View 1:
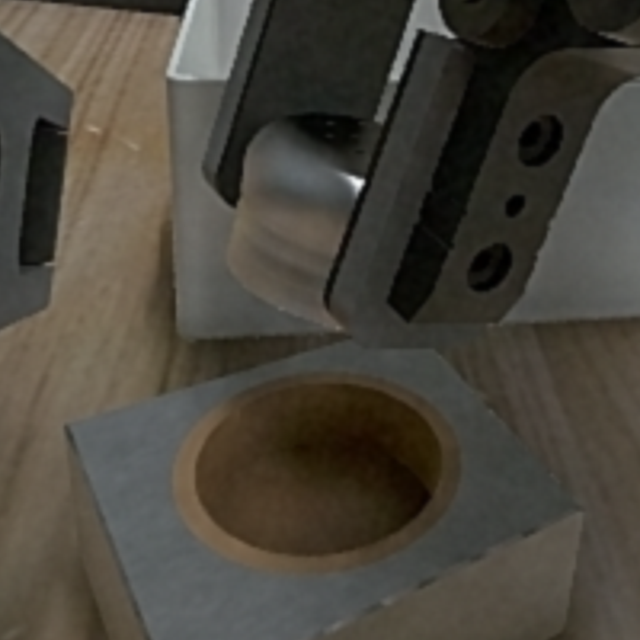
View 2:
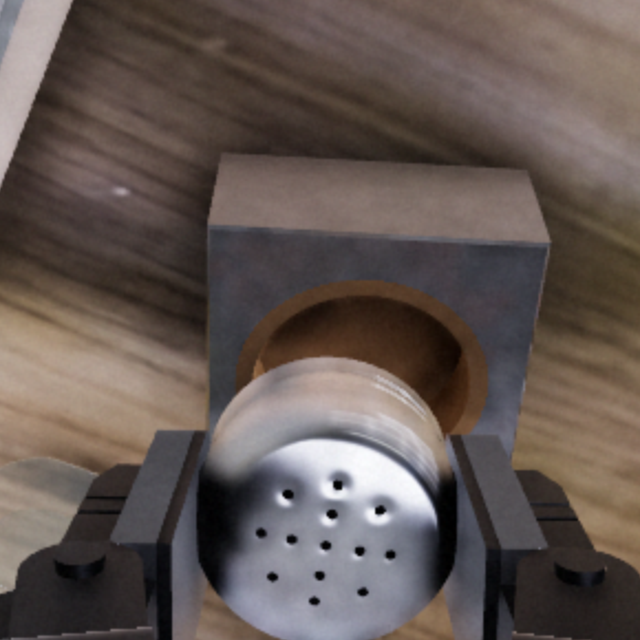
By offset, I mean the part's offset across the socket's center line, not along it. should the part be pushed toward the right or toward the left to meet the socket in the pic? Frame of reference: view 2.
toward the right
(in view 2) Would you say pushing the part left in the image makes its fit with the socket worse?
Yes
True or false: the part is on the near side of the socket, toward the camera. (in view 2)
True
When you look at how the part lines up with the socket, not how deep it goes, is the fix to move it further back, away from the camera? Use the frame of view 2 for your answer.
Yes
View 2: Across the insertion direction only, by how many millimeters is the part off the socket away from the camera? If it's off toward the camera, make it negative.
-6 mm
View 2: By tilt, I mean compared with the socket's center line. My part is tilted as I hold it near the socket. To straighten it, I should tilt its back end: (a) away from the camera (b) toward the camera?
a
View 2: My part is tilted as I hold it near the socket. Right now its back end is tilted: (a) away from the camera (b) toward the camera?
b
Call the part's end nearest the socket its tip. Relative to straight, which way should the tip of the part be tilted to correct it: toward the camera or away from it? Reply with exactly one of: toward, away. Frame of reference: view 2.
toward
